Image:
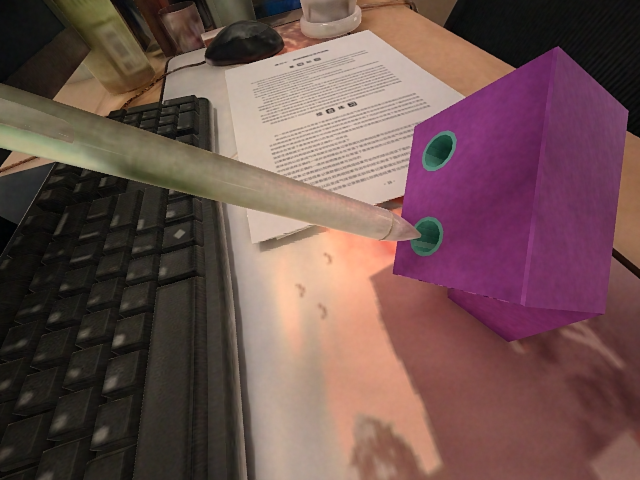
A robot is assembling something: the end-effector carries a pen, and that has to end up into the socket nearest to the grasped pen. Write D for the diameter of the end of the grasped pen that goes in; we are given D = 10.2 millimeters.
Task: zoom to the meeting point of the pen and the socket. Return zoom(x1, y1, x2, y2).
zoom(320, 160, 460, 300)
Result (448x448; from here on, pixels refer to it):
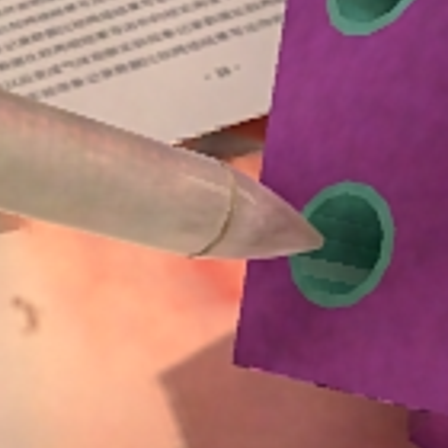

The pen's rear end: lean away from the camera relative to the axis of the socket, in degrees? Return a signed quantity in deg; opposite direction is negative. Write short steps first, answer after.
If it were straight, the pen would be seen about 45° from end-on
It's seen about 41° from end-on
Its rear end leans 45 - 41 = 4° towards the camera, so its leading end points away from the camera
So: -4

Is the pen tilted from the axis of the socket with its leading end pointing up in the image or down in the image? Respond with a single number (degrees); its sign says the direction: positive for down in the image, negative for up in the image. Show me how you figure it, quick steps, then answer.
Leading end at (318, 242)
30 mm back along its center line: (96, 178)
If it were straight, that would be at (83, 189)
The difference has a component of 12.8 px up in the image
At about 10.73 px/mm, that's 12.8 / 10.73 = 1.2 mm
Its rear end leans asin(1.2 / 30) = 2° that way, so its leading end points down in the image
So: +2

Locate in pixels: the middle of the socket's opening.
(337, 244)

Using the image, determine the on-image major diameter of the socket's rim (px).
105 px

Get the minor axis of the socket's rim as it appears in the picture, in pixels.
82 px

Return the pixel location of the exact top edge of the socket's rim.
(351, 193)

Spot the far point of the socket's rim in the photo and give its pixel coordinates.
(299, 235)

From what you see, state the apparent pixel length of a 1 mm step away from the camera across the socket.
7.0

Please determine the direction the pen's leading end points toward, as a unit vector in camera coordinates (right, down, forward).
[0.88, 0.19, 0.44]

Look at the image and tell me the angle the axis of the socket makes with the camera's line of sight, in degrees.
44°

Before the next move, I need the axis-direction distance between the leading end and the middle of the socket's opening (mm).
2.6 mm

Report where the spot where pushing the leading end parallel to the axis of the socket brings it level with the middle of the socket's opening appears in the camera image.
(336, 246)

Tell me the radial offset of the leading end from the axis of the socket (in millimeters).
0.2 mm
